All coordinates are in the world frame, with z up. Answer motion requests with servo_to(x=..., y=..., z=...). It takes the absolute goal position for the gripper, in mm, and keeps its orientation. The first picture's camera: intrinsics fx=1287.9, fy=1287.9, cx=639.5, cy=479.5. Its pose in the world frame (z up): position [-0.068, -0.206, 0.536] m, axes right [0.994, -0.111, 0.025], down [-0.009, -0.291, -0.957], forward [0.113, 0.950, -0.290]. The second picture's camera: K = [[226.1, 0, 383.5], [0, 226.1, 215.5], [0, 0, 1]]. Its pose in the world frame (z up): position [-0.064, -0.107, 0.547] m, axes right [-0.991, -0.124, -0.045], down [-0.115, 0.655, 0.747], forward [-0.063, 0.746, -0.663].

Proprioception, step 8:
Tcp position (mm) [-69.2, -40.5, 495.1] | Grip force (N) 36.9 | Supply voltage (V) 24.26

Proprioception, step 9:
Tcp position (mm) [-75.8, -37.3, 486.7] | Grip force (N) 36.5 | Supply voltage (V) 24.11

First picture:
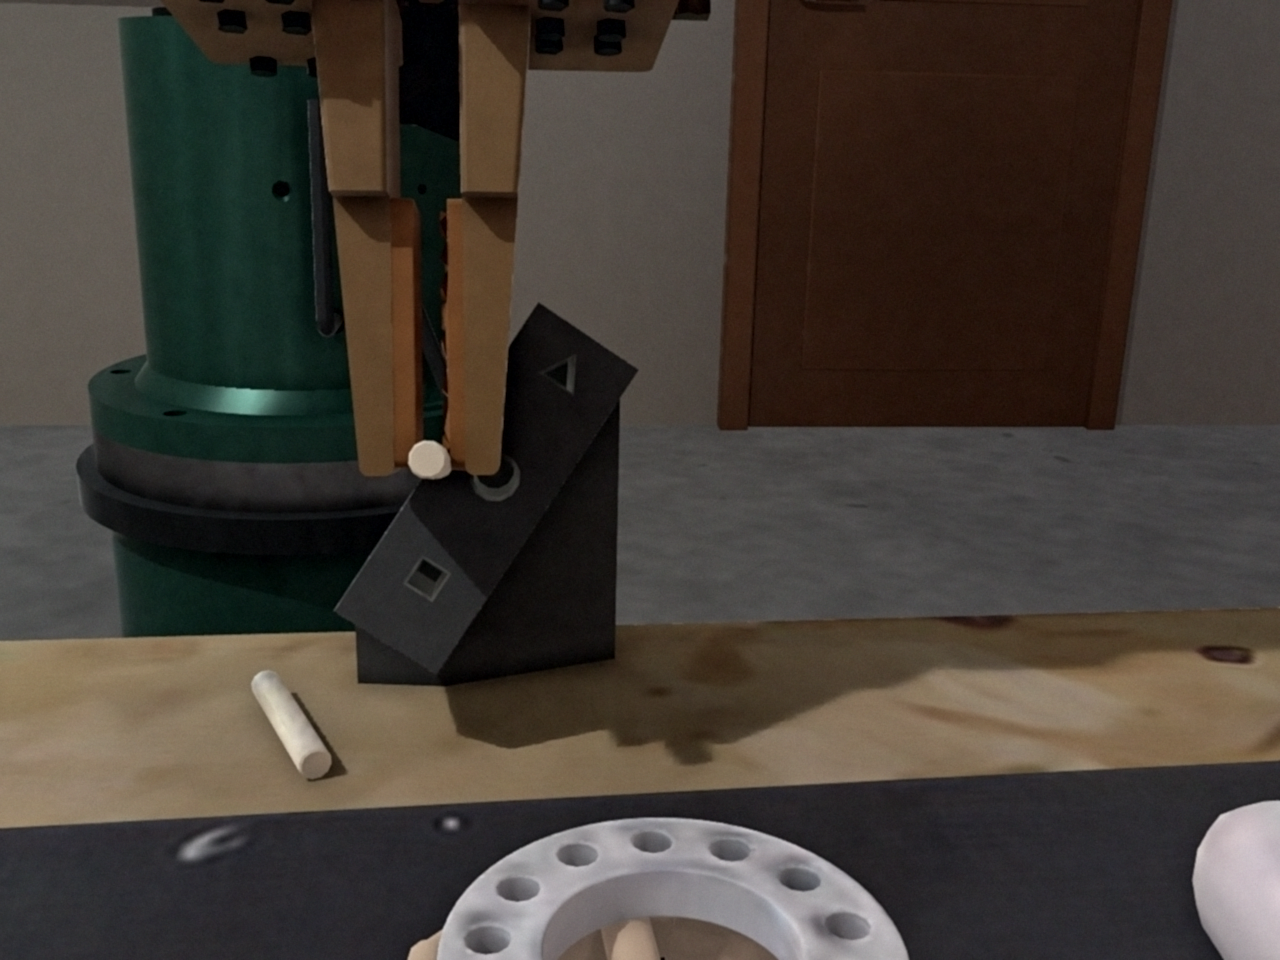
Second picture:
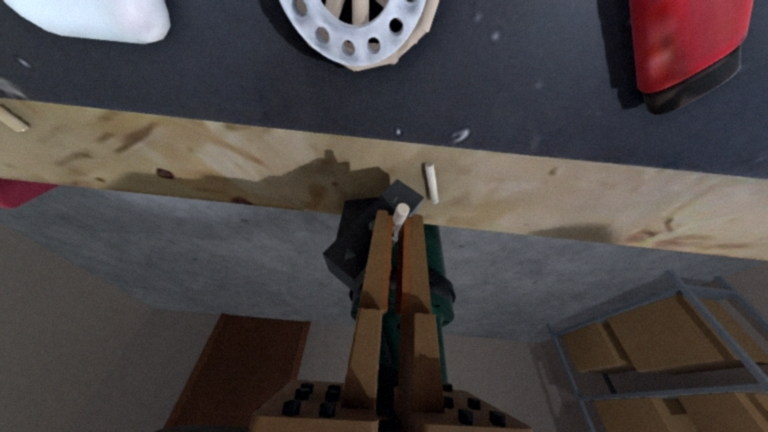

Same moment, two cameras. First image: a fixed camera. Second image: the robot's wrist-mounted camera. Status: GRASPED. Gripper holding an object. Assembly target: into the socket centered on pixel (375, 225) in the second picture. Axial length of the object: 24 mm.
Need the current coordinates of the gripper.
[-75.8, -37.3, 486.7]

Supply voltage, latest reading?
24.11 V

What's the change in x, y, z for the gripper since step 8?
[-6.6, 3.2, -8.4]

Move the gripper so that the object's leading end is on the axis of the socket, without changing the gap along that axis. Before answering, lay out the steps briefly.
Now at [-75.8, -37.3, 486.7]
Move by [8.2, -0.5, -2.2]
x: -75.8 + 8.2 = -67.6
y: -37.3 - 0.5 = -37.8
z: 486.7 - 2.2 = 484.5
Answer: servo_to(x=-67.6, y=-37.8, z=484.5)
